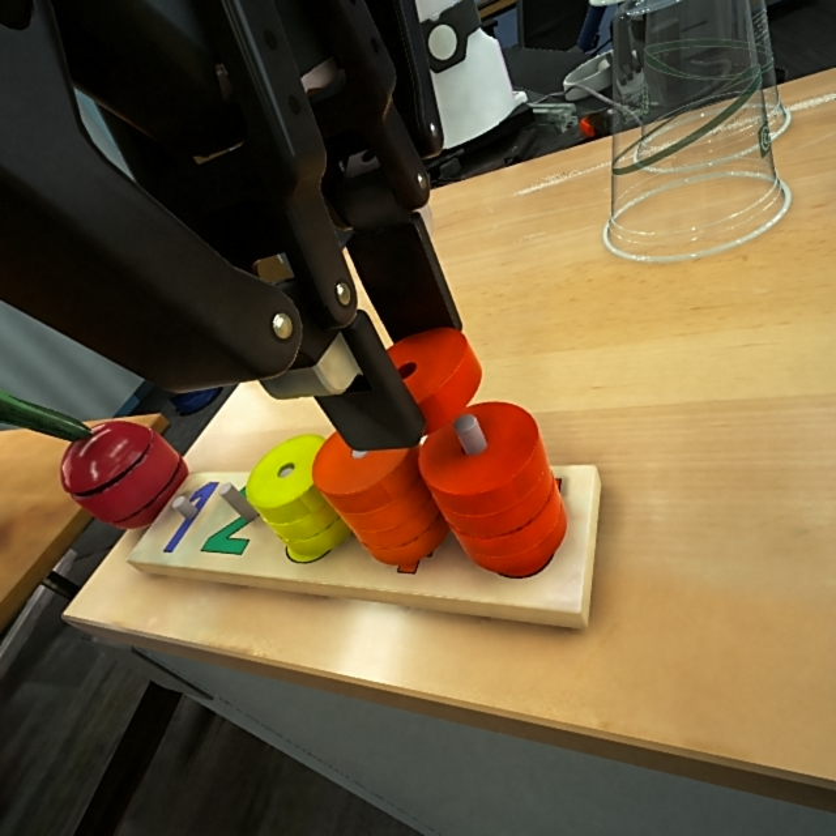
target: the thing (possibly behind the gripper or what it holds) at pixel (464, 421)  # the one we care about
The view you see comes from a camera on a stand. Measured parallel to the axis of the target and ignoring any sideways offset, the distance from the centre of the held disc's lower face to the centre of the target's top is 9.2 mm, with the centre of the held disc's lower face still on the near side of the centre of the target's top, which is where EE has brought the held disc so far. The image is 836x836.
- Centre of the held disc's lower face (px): [422, 396]
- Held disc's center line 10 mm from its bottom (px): [405, 370]
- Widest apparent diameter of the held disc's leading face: 131 px
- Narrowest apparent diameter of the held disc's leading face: 67 px
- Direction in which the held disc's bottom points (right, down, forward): [0.48, 0.70, 0.53]
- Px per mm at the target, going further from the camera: 2.3
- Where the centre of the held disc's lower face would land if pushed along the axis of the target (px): [434, 419]
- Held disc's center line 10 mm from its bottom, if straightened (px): [409, 369]
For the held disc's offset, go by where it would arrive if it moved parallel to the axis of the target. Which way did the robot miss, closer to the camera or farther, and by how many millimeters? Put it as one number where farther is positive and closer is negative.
+6.9 mm
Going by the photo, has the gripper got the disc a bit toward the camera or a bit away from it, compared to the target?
A bit away from the camera, 6.9 mm.
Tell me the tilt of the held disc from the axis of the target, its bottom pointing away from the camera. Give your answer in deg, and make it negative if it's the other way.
-5
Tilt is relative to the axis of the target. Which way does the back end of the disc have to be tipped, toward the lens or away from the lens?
Toward the lens
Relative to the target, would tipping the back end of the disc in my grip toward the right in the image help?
Yes
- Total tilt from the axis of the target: 7 deg
